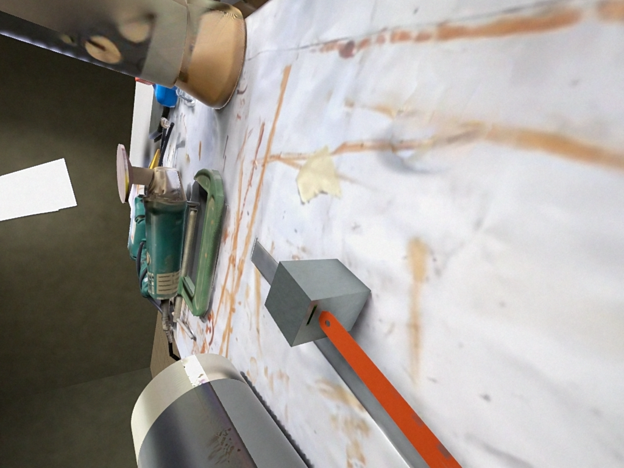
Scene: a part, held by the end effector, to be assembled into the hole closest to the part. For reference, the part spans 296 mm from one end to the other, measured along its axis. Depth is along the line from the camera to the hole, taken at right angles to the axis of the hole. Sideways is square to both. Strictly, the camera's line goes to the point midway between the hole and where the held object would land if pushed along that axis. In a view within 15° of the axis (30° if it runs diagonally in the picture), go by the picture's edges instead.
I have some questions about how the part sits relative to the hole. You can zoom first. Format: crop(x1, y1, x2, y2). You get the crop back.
crop(270, 270, 370, 370)
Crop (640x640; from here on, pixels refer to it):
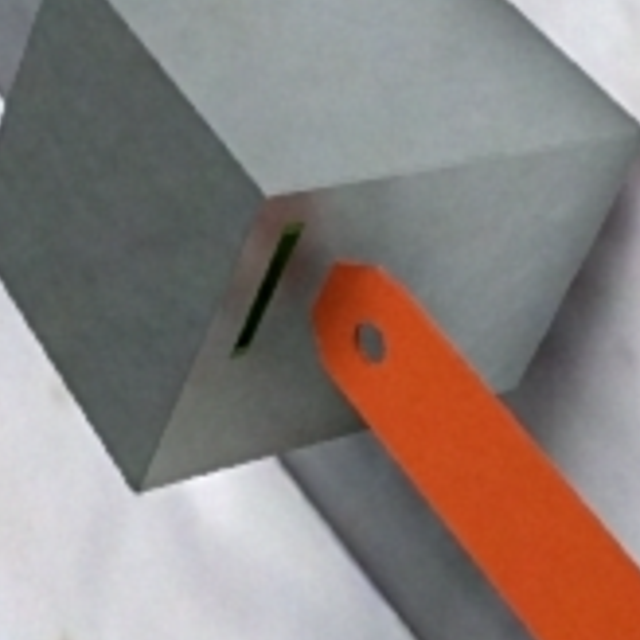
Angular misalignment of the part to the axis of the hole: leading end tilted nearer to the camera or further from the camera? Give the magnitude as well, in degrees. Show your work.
Leading end at [326, 285]
30 mm back along its center line: [545, 556]
If it were straight, that would be at [537, 549]
The difference has a component of 12.2 px further from the camera
At about 4.7 px/mm, that's 12.2 / 4.7 = 2.6 mm
Its tail end leans asin(2.6 / 30) = 5° that way, so its leading end points nearer to the camera
Answer: Nearer, 5 deg
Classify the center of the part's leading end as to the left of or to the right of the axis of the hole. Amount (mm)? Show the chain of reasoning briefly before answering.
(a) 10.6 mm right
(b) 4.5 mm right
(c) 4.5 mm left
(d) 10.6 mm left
Leading end at [326, 285], hole at [266, 291]
Gap along the axis ≈ 1.6 mm
Pushed straight in, it lands at [316, 273]
Its miss has a component of 50.3 px to the right
Scale that way ≈ 11.22 px/mm
Offset = 50.3 / 11.22 = 4.5 mm
Answer: b
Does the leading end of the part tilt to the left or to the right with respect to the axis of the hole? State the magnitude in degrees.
0 deg
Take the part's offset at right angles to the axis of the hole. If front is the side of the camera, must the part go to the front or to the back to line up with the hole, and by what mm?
To the front, 3.2 mm.
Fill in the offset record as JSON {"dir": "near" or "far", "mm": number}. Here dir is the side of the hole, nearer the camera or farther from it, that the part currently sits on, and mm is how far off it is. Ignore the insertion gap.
{"dir": "far", "mm": 3.2}
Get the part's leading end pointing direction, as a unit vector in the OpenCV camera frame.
[-0.57, -0.55, 0.61]
